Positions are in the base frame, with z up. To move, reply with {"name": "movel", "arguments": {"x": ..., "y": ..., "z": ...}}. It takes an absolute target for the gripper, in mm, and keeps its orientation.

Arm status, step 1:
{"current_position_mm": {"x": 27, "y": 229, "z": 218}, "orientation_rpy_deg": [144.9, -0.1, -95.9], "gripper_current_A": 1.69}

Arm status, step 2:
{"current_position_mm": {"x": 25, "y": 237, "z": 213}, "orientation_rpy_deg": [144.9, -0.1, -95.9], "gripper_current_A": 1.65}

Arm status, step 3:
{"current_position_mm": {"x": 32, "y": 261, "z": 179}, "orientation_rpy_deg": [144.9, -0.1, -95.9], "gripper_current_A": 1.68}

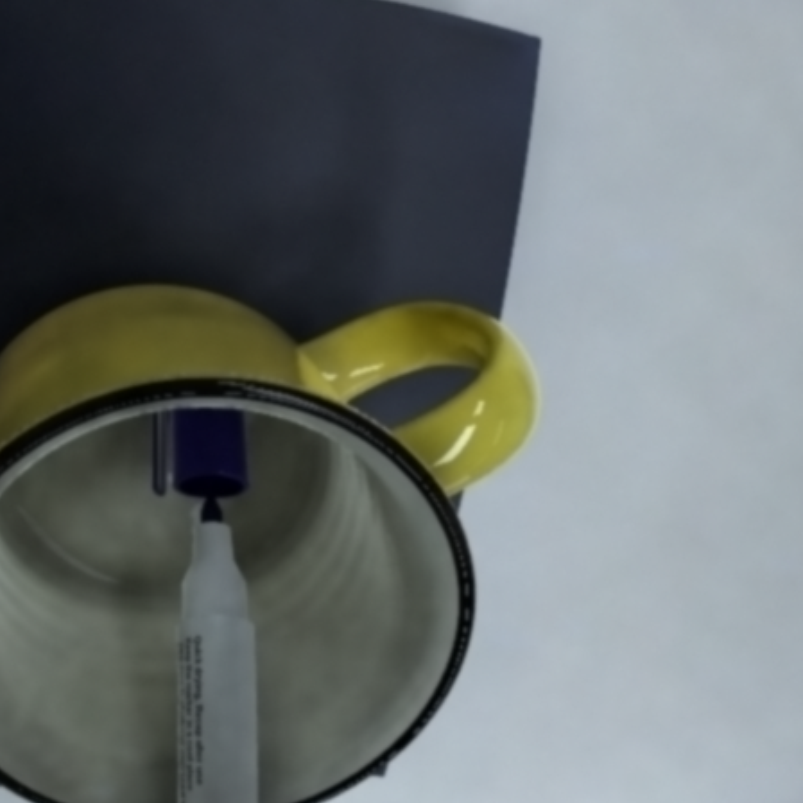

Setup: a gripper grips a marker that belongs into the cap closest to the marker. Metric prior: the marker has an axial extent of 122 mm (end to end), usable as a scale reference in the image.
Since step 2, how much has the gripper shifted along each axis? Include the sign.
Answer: {"x": 7, "y": 24, "z": -34}
